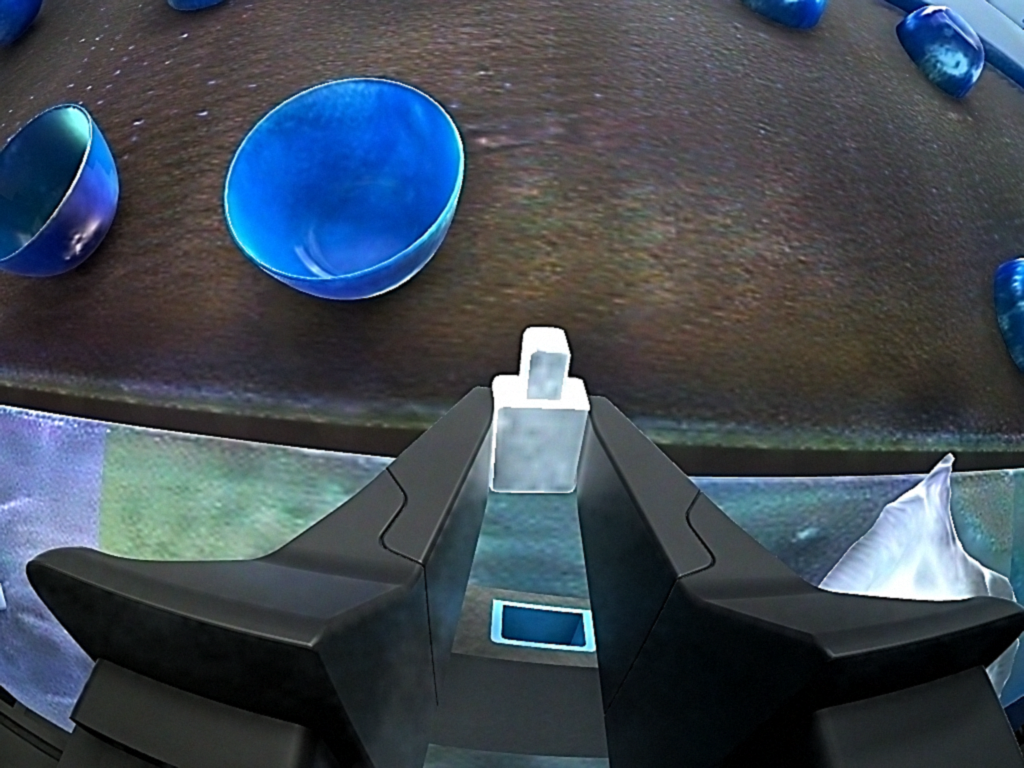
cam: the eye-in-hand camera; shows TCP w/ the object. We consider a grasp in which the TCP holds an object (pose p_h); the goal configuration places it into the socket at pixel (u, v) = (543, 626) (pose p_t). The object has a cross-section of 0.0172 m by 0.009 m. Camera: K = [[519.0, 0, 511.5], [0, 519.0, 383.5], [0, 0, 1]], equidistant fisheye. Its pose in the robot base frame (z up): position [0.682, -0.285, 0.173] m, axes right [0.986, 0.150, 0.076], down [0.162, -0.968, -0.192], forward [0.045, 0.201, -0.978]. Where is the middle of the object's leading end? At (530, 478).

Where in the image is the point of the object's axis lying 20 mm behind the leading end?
(540, 397)
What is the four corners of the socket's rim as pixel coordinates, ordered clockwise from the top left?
(502, 604), (582, 613), (586, 647), (501, 638)
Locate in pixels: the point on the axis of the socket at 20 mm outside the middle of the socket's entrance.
(564, 560)
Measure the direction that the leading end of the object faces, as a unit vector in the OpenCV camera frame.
[-0.07, 0.84, 0.54]
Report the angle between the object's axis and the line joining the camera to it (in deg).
47
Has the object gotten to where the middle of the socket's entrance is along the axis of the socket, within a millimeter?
No
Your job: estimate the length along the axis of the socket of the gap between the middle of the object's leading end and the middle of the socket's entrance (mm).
29
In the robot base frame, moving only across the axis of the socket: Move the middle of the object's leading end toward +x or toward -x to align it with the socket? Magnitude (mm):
8 mm +x
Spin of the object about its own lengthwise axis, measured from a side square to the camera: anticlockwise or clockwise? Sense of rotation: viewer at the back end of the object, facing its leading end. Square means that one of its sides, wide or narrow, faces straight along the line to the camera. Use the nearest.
Anticlockwise
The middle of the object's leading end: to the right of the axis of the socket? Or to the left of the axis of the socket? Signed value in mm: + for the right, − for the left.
-11
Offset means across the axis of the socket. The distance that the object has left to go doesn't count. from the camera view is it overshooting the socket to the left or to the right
to the left
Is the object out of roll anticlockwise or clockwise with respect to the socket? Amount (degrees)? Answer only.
5 deg anticlockwise
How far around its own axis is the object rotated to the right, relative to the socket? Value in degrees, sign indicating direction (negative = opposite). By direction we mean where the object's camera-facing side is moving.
+5
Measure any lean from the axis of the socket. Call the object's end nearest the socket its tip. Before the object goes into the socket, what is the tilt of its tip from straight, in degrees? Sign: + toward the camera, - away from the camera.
-11°
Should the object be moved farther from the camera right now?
No
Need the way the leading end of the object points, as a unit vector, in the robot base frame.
[0.09, -0.71, -0.70]
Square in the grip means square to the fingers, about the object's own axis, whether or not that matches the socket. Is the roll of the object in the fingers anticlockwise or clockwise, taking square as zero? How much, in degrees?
5 deg anticlockwise
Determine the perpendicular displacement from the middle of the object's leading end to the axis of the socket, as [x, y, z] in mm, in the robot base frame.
[8.3, -7.4, 10.8]
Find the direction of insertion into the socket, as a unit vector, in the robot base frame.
[0.00, -0.83, -0.56]
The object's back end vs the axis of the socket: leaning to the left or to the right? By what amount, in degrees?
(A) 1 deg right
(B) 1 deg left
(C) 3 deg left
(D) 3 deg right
C
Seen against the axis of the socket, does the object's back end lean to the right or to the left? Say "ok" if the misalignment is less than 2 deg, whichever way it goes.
Left
